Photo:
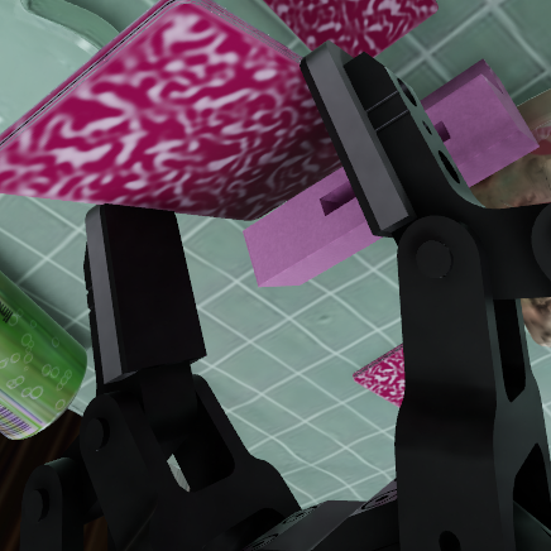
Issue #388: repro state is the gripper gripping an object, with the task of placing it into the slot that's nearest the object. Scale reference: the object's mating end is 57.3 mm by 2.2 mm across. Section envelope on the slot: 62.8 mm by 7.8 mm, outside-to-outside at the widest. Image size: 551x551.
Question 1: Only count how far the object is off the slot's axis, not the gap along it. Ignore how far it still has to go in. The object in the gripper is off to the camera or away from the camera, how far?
To the camera, 14 mm.
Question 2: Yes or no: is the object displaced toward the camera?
Yes
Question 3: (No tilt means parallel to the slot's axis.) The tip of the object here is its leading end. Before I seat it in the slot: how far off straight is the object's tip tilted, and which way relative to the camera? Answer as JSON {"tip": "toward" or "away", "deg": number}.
{"tip": "away", "deg": 3.7}
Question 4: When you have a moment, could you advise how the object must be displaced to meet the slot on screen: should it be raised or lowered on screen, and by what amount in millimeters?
Raised, 6 mm
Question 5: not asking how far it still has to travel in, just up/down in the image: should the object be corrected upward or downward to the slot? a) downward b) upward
b
